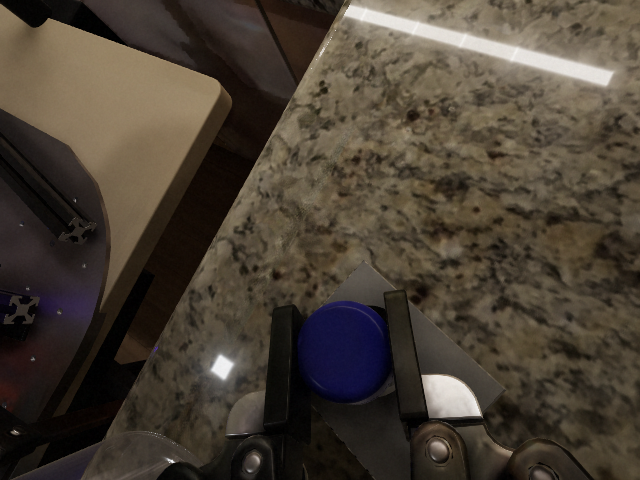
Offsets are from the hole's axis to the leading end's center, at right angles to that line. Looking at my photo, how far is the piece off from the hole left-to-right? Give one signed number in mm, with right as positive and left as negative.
-4.4 mm
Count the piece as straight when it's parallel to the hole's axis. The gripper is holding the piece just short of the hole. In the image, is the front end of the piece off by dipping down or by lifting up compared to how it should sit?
down
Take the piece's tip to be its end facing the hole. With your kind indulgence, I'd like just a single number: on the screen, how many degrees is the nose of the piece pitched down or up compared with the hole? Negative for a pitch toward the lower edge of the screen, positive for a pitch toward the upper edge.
-14°
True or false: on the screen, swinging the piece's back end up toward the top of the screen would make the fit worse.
True
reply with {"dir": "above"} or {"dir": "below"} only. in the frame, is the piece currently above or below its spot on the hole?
{"dir": "below"}
